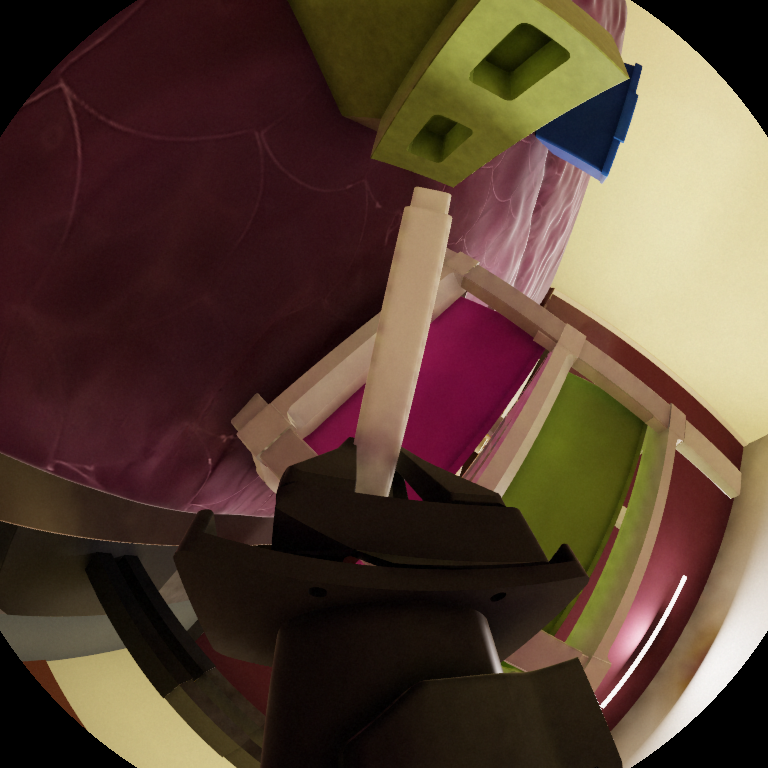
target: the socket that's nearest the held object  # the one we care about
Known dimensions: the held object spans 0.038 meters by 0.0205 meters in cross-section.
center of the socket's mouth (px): [437, 140]
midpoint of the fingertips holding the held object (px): [371, 452]
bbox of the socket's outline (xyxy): [404, 112, 475, 164]
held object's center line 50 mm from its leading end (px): [409, 303]
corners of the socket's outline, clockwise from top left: [435, 112], [475, 131], [439, 164], [404, 150]
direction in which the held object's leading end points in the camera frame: [0.21, -0.96, -0.17]
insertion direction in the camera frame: [0.18, -0.98, -0.10]
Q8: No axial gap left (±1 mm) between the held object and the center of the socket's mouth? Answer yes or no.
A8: no
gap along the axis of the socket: 0.0416 m
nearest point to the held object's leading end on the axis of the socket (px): [426, 204]
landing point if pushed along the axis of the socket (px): [441, 140]
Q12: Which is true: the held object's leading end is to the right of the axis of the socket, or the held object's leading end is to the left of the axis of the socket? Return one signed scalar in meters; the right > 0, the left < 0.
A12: 0.0020
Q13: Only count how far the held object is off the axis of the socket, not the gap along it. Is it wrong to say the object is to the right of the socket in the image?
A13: No
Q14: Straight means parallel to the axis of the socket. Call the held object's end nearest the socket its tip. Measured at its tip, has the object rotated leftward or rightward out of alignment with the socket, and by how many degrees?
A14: Rightward, 2°
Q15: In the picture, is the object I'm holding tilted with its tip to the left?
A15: No
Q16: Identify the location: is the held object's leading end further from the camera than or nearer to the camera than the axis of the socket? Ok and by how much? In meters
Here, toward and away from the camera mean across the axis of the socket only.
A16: nearer, 0.0006 m
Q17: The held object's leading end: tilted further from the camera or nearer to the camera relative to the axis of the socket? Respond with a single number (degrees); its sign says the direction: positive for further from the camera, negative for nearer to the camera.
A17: -4
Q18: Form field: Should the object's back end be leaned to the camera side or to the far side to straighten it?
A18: The back end should be leaned 4° to the camera side.
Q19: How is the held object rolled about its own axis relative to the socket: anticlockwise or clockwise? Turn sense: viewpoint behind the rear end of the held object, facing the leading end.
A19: anticlockwise
